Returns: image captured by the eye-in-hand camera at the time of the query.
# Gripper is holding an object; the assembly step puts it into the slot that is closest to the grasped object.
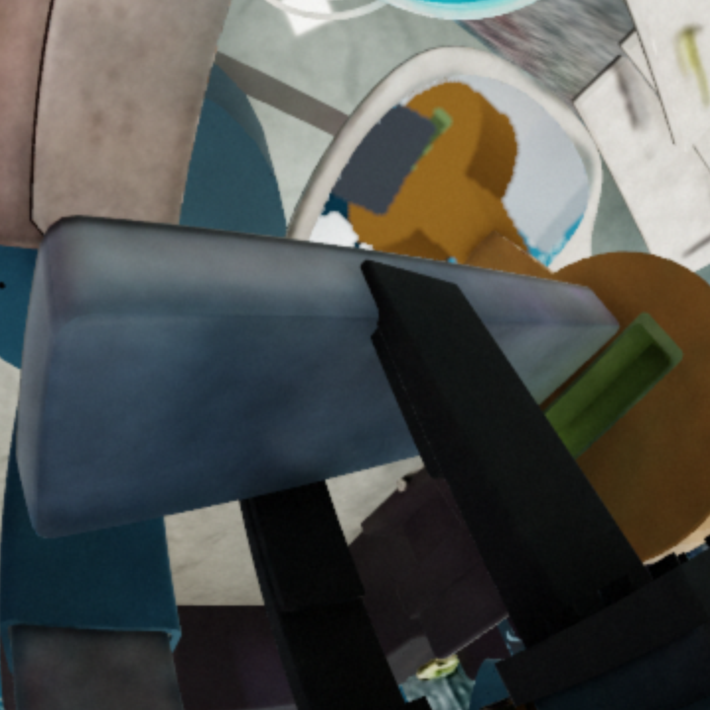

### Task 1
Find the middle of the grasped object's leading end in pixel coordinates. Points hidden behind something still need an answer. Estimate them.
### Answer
(549, 362)
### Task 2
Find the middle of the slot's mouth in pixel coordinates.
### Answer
(591, 403)
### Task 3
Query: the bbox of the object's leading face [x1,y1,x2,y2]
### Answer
[486, 288, 622, 429]
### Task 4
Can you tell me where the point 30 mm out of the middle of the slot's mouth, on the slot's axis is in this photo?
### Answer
(547, 386)
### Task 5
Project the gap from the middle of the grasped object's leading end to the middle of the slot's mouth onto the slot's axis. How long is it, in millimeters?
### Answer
7.6 mm
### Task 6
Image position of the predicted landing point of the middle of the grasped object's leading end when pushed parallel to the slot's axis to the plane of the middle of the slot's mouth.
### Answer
(560, 367)
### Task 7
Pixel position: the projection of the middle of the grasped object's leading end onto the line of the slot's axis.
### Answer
(581, 399)
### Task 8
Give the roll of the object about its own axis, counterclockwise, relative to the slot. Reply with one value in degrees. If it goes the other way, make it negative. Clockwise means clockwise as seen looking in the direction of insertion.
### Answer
-5
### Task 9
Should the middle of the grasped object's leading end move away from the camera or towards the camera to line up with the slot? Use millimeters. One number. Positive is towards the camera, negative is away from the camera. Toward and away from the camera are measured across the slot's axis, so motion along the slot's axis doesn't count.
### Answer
19.7
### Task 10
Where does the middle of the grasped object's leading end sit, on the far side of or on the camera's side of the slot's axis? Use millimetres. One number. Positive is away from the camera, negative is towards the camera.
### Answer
19.7
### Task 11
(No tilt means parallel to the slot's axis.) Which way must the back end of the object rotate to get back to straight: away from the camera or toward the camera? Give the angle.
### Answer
Away from the camera, 12°
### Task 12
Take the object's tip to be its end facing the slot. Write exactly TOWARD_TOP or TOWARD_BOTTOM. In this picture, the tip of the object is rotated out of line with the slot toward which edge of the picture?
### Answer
TOWARD_TOP
